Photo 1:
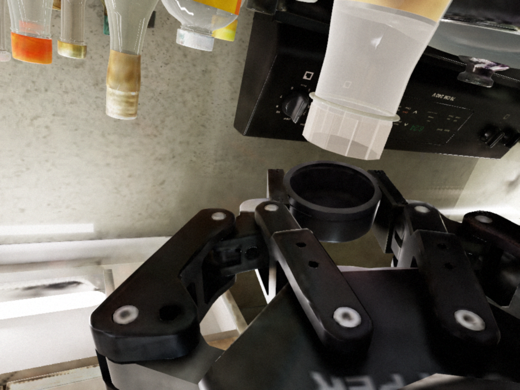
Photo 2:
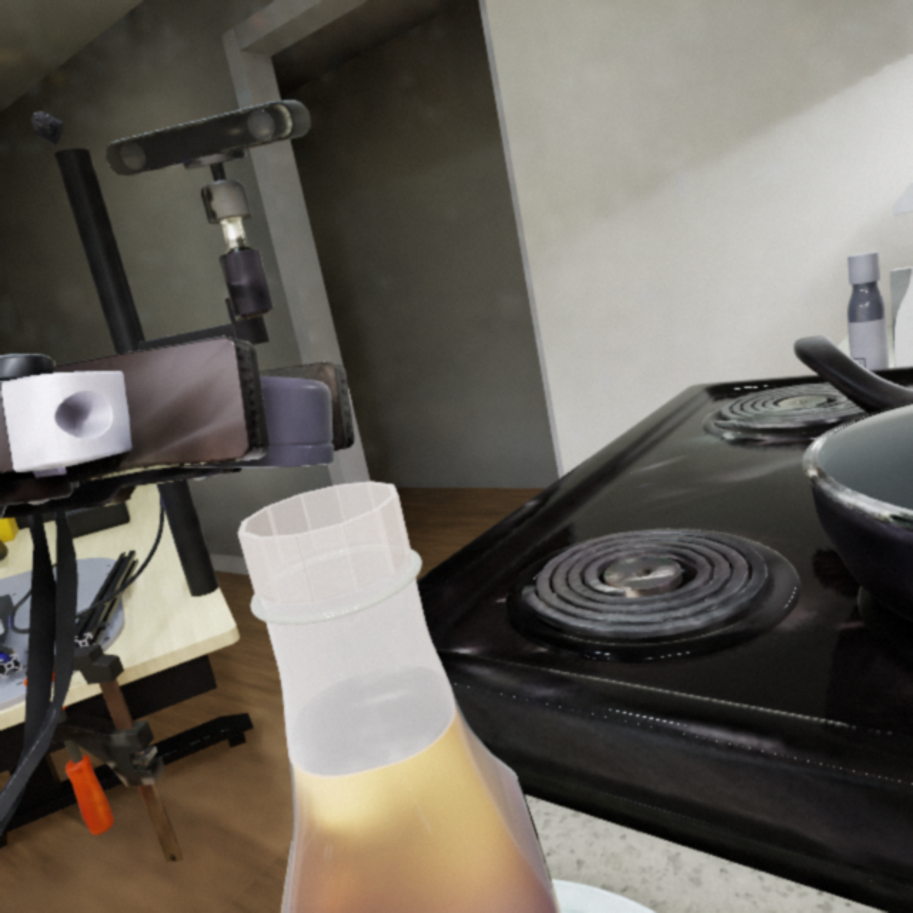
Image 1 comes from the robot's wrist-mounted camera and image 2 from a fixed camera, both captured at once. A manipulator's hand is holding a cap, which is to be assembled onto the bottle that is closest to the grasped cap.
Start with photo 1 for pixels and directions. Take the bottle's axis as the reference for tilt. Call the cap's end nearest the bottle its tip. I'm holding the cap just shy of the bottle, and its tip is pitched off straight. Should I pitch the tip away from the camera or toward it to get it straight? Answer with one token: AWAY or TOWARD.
AWAY
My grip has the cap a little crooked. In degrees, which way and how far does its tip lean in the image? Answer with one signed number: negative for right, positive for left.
8.7°
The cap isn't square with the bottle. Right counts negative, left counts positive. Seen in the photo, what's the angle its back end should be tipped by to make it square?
8.7°
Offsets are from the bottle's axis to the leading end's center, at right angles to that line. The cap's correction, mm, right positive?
-1 mm
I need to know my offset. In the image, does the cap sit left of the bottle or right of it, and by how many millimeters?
Right of it, 1 mm
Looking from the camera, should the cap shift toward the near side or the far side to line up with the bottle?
Far side
